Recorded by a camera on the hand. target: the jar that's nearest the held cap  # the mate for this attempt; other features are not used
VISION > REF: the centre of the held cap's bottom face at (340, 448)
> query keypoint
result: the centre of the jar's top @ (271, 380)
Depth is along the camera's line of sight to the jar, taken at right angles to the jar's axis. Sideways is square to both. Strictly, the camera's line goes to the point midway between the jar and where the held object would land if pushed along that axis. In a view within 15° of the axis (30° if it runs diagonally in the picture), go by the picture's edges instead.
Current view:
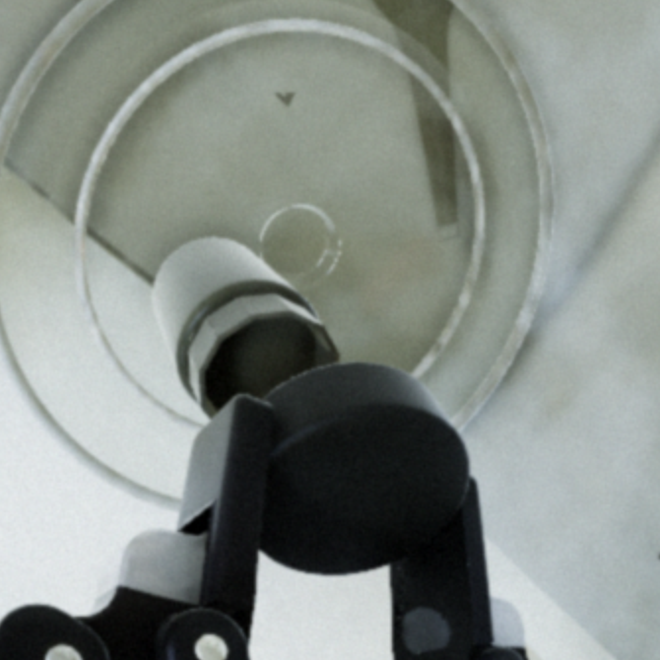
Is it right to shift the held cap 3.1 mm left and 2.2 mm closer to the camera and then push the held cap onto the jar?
Not yet. Tilt the held cap's rear end 12° right, pivoting on its leading end. Then make that move, and guide it straight on.
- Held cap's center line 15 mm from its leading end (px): (358, 498)
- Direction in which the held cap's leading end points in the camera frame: [-0.20, -0.30, 0.93]

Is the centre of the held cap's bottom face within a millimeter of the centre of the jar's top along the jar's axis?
No
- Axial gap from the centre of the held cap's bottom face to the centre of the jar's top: 33.0 mm
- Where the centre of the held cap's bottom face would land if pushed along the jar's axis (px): (286, 379)
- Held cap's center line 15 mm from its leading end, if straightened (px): (374, 489)
